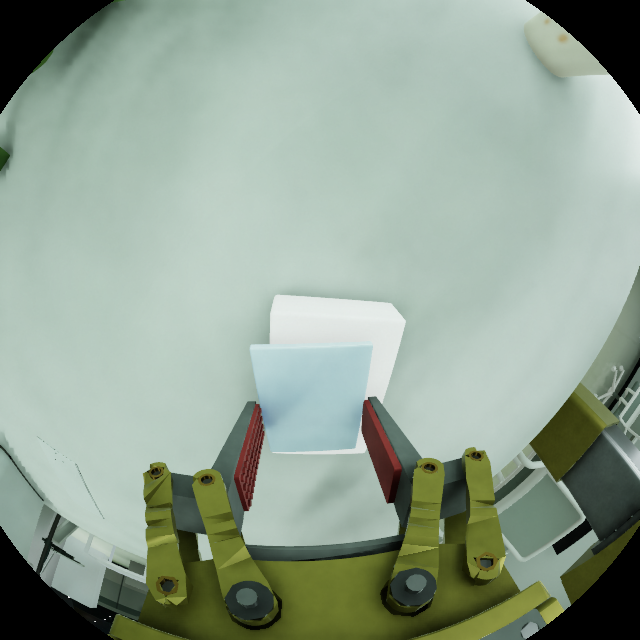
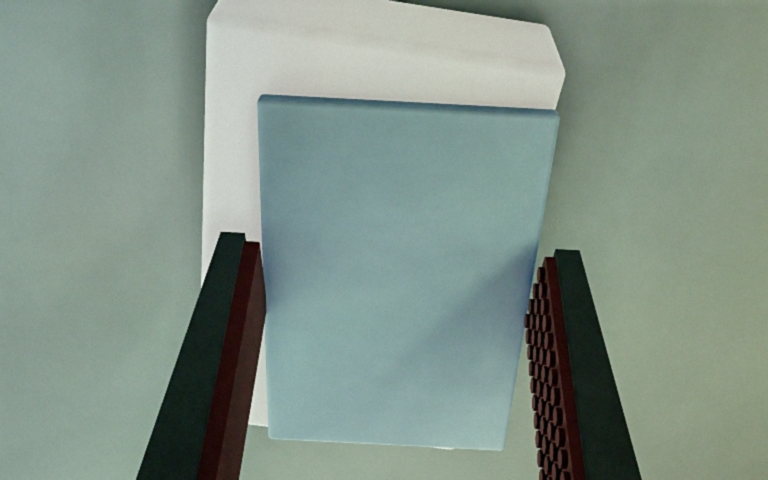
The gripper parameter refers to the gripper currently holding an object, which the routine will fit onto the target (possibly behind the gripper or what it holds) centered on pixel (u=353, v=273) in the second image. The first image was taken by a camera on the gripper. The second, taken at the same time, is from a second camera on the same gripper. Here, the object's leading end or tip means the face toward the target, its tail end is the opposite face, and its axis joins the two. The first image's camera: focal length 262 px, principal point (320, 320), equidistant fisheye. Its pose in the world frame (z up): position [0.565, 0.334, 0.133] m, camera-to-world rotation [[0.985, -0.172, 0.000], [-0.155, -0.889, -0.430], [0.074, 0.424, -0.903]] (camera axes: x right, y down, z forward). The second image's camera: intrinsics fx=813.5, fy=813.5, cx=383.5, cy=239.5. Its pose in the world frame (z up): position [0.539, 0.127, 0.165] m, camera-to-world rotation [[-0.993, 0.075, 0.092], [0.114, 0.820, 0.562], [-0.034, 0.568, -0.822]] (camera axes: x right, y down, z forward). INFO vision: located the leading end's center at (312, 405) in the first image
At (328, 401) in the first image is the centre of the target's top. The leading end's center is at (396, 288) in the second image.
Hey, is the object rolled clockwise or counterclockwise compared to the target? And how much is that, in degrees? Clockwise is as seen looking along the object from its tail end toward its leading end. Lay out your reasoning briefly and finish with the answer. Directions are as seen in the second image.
Across its leading end, its midline runs from (265, 281) to (526, 295)
Matched to the target, that would run from (265, 271) to (524, 306)
So it's rolled about 6° counterclockwise
So: Counterclockwise, 6°
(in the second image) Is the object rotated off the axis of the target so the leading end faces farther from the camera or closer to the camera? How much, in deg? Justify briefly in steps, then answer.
If it were straight, the object would be seen about 38° from end-on
It's seen about 34° from end-on
Its tail end leans 38 - 34 = 4° closer to the camera, so its leading end points farther from the camera
So: Farther, 4°
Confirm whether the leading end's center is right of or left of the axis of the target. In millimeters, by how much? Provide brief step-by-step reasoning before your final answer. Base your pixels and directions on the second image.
Leading end at (396, 288), target at (353, 273)
Gap along the axis ≈ 3.7 mm
Pushed straight on, it lands at (396, 278)
Its miss has a component of 43.4 px right
Scale that way ≈ 4.62 px/mm
Offset = 43.4 / 4.62 = 9.4 mm
So: Right, 9.4 mm
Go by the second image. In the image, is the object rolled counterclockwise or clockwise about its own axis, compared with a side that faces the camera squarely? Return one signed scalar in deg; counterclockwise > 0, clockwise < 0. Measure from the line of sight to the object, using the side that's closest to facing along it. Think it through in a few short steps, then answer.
Across its leading end, its midline runs from (265, 281) to (526, 295)
Square to the camera, that would run from (265, 286) to (527, 291)
So it's rolled about 2° clockwise
So: -2
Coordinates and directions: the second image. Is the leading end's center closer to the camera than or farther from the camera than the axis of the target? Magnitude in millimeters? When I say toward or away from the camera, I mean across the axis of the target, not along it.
Farther, 0.4 mm
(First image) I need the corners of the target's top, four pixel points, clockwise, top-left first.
(269, 311), (407, 320), (365, 454), (271, 454)
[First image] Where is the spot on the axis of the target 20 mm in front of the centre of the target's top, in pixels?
(332, 427)
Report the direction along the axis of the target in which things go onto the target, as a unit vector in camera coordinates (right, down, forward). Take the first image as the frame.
[-0.07, -0.42, 0.90]
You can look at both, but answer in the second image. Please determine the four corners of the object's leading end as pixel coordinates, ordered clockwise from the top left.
(259, 92), (557, 108), (502, 441), (270, 429)
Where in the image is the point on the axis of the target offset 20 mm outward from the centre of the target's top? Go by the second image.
(346, 335)
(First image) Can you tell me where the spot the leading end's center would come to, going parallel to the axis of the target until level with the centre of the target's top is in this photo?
(311, 401)
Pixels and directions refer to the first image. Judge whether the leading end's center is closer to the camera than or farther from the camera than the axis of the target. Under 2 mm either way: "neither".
neither
